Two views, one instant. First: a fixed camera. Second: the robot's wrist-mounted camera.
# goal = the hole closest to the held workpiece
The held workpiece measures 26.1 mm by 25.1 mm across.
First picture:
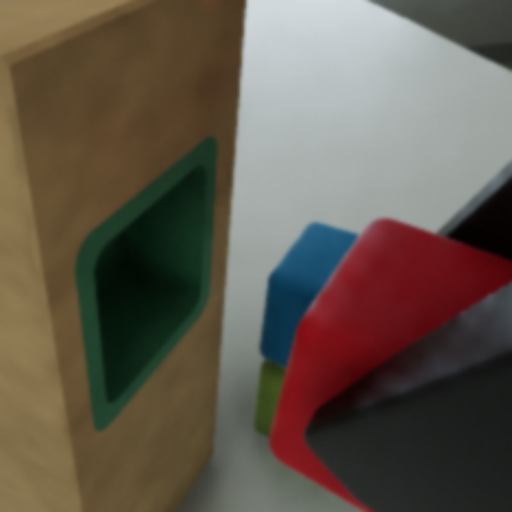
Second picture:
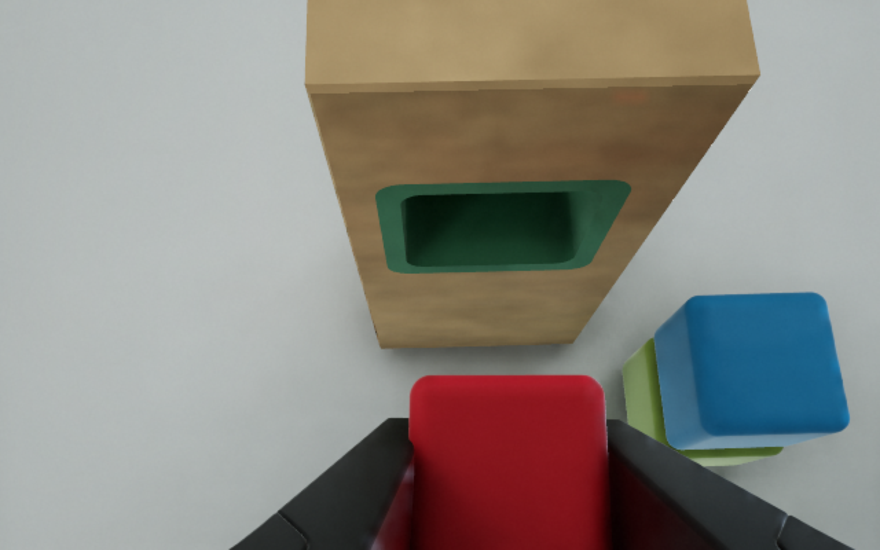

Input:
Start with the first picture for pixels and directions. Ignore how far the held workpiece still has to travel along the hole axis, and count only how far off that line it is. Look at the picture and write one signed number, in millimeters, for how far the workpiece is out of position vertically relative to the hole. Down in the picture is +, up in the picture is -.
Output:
-2.0 mm
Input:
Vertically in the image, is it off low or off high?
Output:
High
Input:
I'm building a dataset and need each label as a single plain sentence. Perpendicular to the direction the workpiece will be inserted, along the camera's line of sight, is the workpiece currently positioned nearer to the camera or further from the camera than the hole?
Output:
It is positioned nearer to the camera.
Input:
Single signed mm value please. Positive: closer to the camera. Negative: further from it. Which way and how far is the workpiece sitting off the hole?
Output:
2.8
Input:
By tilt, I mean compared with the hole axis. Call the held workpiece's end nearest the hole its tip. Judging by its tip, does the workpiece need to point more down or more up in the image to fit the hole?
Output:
down
